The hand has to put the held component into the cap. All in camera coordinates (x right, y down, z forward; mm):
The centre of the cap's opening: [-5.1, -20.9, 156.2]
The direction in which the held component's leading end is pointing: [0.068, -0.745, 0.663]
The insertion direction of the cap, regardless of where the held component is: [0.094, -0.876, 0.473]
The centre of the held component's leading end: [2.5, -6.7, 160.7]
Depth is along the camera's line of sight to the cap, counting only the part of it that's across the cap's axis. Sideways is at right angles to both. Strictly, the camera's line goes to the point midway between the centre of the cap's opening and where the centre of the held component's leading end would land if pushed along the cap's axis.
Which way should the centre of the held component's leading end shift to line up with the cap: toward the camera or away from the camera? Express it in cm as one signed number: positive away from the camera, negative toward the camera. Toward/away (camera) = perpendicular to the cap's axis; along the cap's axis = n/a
-1.0
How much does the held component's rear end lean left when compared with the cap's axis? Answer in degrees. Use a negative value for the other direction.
-0.4
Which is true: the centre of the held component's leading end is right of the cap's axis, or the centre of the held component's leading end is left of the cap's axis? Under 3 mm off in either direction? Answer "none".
Right
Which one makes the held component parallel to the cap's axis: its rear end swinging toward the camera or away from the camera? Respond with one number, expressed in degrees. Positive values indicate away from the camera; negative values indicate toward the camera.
13.4
